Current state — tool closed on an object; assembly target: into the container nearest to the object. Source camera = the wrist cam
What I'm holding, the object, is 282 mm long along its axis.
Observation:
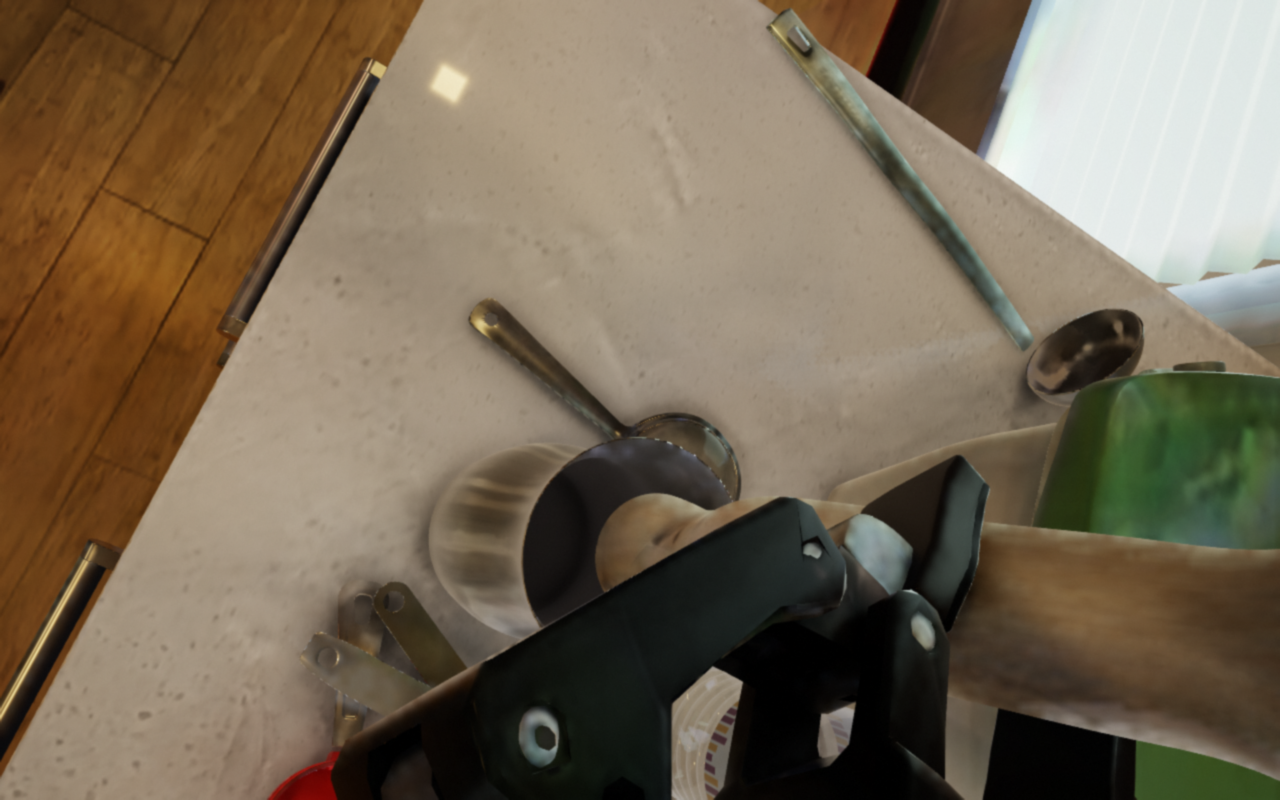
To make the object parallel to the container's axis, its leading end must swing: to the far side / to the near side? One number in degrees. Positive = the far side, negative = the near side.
-6
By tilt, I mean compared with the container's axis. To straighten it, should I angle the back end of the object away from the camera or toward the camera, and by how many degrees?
Away from the camera, 6 degrees
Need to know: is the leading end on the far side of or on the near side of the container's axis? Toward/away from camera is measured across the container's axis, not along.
far side
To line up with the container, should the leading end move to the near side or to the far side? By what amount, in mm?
near side, 4.9 mm
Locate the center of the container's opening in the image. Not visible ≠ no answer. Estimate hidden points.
[638, 556]
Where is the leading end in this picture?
[654, 556]
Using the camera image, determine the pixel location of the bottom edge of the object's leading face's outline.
[645, 620]
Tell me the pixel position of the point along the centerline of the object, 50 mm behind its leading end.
[707, 566]
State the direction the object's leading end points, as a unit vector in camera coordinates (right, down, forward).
[-0.29, 0.09, 0.95]
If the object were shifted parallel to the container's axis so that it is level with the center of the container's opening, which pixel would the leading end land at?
[651, 556]
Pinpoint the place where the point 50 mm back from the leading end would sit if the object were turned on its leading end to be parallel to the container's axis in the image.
[723, 566]
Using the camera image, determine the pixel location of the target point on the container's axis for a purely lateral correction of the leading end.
[641, 556]
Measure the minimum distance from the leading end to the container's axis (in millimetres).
4.9 mm
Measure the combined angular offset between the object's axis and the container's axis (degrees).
6 degrees
